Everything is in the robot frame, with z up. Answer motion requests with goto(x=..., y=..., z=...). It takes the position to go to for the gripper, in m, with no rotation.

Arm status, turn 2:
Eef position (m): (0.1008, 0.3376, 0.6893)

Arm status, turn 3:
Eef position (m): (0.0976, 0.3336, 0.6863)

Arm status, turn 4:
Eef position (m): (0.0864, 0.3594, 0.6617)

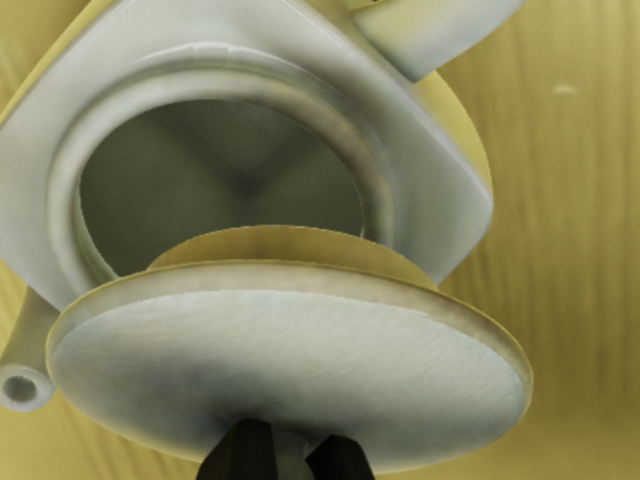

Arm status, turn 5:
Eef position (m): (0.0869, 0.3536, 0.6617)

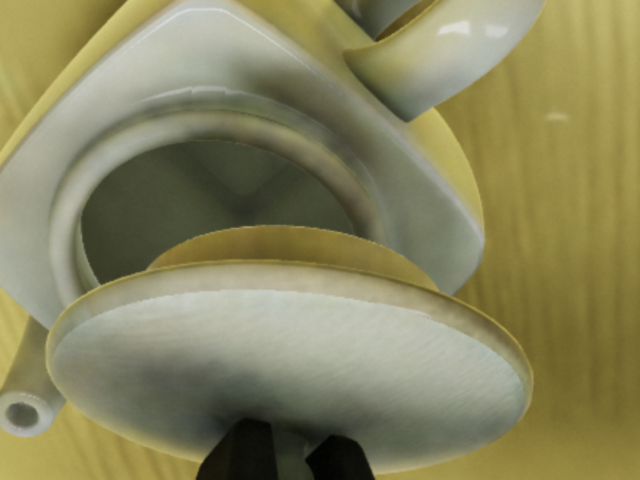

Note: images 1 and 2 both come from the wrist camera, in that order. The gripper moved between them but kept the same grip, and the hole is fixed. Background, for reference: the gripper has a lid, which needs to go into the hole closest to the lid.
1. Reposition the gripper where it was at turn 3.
goto(x=0.0976, y=0.3336, z=0.6863)
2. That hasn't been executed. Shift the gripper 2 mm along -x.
goto(x=0.0849, y=0.3536, z=0.6617)
